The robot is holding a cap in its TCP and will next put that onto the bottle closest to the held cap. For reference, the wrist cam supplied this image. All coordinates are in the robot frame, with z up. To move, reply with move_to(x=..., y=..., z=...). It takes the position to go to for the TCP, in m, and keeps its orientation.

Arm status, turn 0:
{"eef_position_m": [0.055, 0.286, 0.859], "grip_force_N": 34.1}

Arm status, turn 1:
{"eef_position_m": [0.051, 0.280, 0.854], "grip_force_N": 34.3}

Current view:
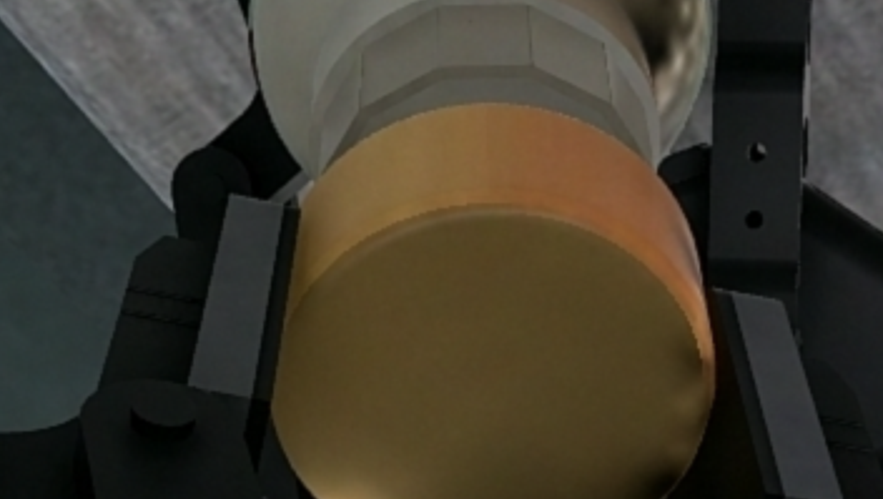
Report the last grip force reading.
34.3 N
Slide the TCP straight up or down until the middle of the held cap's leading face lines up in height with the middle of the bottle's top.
move_to(x=0.051, y=0.280, z=0.841)
